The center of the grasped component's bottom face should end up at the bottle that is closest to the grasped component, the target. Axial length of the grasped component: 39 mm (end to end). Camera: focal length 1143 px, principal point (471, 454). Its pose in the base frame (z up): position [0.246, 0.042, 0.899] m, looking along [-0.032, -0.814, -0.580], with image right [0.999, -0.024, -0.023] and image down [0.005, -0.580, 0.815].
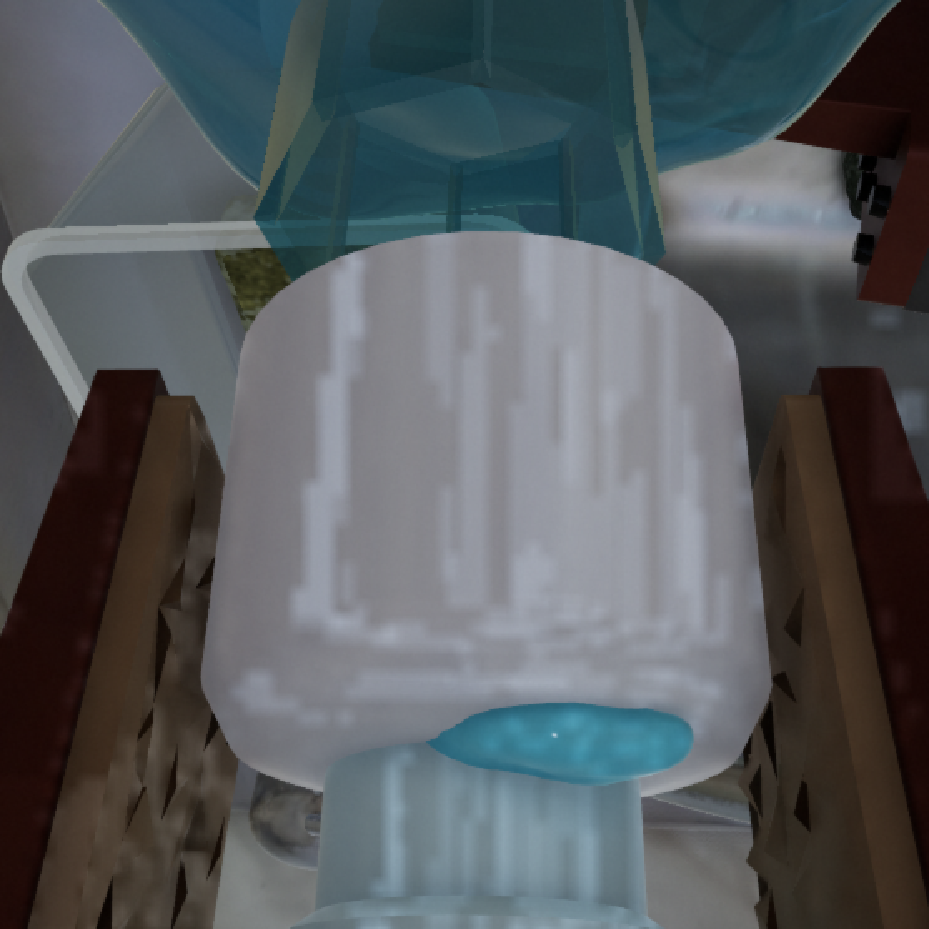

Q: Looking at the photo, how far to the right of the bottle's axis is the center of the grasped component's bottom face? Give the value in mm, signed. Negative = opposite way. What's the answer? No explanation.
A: 1.9
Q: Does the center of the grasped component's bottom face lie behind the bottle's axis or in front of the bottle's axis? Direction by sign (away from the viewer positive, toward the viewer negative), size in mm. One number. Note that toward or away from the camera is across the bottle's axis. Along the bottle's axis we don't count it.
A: 6.5
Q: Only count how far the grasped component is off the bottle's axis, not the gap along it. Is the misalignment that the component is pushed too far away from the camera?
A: Yes
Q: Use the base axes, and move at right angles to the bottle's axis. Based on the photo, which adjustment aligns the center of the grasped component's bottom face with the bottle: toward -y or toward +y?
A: +y
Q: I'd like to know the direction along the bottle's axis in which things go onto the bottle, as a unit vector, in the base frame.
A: [0.00, 0.00, -1.00]
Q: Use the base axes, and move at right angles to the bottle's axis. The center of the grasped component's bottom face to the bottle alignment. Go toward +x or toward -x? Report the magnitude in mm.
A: 1.7 mm -x
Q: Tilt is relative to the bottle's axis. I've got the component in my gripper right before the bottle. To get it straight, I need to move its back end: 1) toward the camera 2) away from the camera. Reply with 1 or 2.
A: 1
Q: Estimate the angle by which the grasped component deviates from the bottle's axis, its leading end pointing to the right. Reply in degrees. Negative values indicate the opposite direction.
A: -1
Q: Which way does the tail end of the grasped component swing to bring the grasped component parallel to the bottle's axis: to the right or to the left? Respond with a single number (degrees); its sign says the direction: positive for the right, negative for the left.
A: -1
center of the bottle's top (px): (461, 235)
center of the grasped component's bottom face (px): (487, 391)
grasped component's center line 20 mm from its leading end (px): (485, 700)
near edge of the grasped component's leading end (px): (496, 231)
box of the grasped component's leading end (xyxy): [239, 231, 736, 500]
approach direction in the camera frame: [0.02, -0.81, 0.58]
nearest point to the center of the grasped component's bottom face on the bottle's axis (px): (458, 321)
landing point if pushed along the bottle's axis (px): (489, 307)
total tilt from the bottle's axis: 7 deg
